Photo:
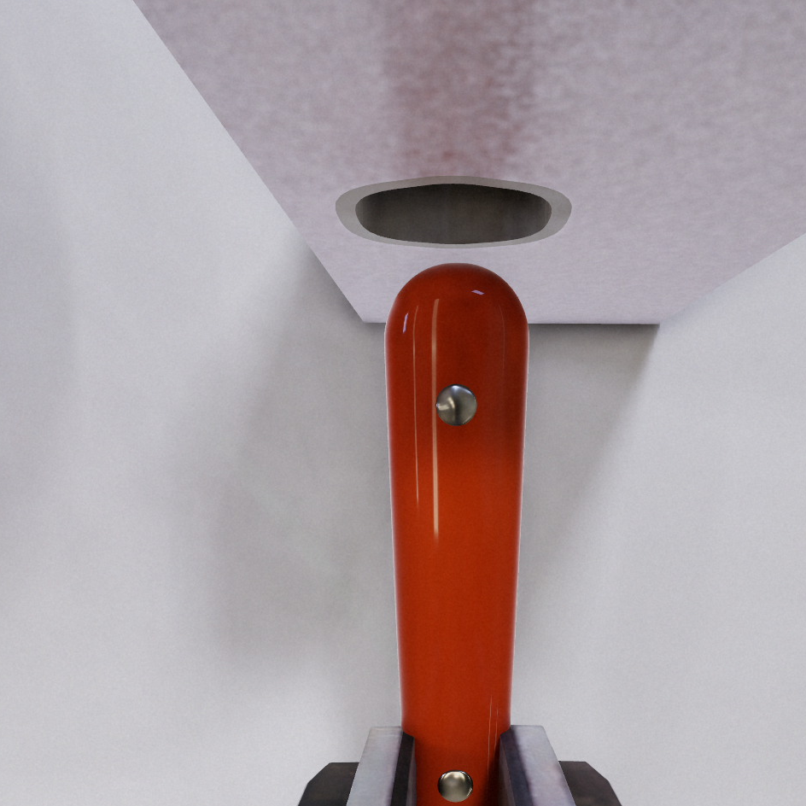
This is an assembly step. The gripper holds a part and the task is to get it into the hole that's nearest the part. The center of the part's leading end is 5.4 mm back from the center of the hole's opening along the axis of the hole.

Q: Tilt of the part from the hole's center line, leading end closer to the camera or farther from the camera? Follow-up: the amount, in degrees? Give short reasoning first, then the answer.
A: If it were straight, the part would be seen about 74° from end-on
It's seen about 79° from end-on
Its back end leans 79 - 74 = 5° farther from the camera, so its leading end points closer to the camera
Answer: Closer, 5°
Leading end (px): (457, 264)
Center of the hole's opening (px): (453, 218)
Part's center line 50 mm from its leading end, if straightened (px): (454, 660)
